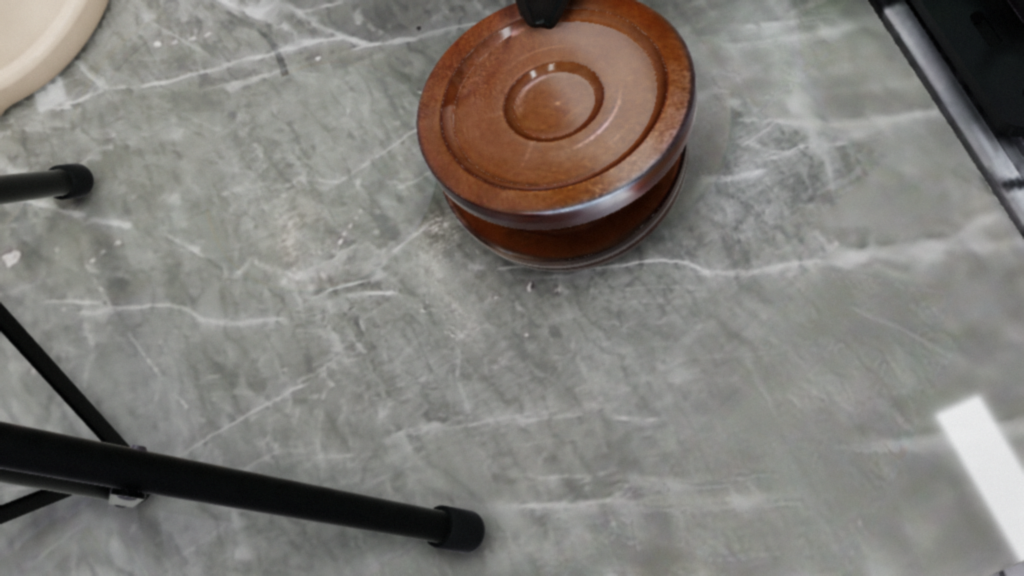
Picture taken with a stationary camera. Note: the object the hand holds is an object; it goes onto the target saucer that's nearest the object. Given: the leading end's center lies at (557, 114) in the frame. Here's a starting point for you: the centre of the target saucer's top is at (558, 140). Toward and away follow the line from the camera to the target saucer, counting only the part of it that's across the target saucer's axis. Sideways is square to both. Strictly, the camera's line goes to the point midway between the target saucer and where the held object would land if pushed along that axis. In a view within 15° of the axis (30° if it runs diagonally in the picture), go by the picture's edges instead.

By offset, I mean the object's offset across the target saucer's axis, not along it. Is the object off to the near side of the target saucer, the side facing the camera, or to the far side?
near

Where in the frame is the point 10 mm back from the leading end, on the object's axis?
(552, 98)

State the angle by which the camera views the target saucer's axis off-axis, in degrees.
27 degrees

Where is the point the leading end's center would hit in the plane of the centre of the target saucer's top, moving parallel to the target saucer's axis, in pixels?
(575, 155)

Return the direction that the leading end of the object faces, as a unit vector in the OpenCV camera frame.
[0.25, 0.49, 0.84]

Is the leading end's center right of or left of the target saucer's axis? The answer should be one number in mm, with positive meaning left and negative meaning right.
-4.4

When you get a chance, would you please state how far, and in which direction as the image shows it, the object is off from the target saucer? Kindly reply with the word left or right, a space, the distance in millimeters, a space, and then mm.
right 4.4 mm

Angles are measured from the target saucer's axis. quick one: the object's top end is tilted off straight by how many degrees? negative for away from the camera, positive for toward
-12°

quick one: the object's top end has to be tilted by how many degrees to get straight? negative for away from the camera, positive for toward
+12°

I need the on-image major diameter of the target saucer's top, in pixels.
256 px

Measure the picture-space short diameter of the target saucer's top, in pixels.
227 px

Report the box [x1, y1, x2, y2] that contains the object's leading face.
[425, 10, 696, 231]
